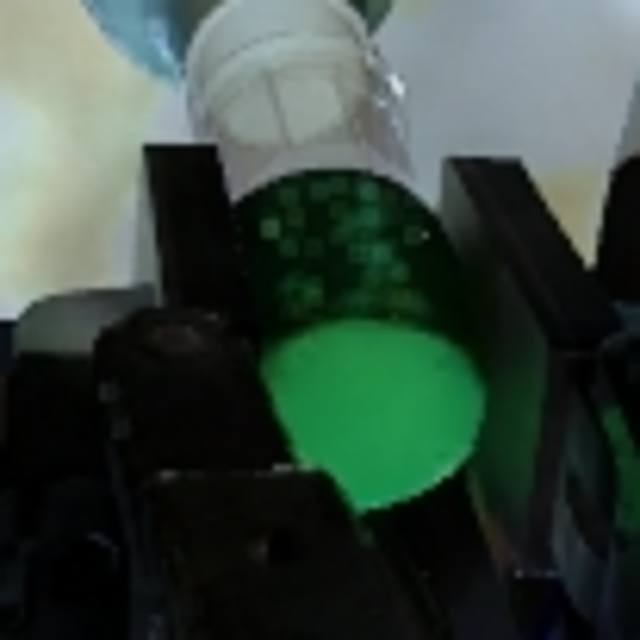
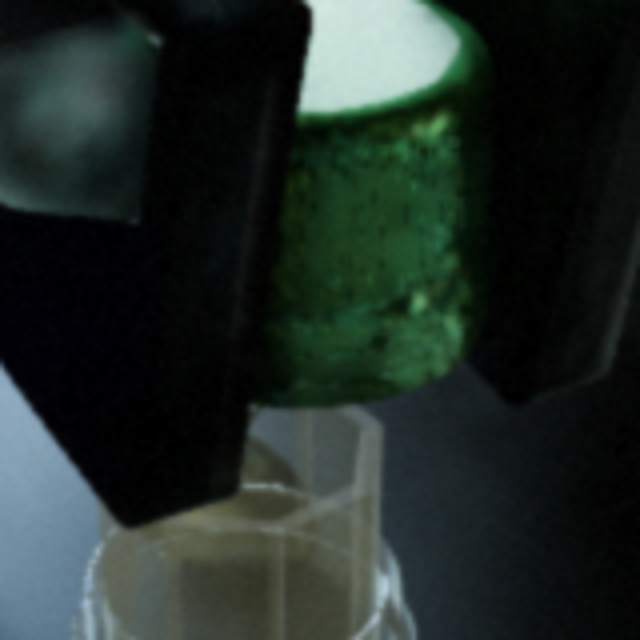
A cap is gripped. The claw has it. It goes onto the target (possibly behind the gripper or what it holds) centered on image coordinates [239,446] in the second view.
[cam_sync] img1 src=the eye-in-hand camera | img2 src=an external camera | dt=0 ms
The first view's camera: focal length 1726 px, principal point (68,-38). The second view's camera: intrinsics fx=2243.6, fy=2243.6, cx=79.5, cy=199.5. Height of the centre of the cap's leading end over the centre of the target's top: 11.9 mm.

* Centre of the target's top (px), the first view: (327,223)
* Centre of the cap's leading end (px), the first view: (320,271)
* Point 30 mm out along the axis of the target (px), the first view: (386,425)
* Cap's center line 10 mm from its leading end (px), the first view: (338,341)
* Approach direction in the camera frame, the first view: [-0.04, -0.46, 0.89]
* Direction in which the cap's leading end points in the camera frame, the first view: [-0.03, -0.48, 0.88]
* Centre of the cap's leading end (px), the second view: (298,310)
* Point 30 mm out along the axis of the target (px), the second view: (234,65)
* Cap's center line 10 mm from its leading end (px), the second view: (298,179)
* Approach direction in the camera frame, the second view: [0.04, 0.87, 0.49]
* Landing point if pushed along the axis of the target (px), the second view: (298,453)
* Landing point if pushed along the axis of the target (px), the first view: (301,199)
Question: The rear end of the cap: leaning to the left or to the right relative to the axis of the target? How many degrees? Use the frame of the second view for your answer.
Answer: 0 degrees
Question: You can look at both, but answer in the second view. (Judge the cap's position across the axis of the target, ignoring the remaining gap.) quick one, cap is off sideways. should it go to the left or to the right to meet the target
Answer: to the left
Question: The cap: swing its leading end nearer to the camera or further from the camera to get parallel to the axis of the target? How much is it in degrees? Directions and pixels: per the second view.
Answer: 2 degrees further
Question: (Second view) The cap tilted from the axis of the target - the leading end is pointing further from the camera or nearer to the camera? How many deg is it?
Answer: 2 degrees nearer
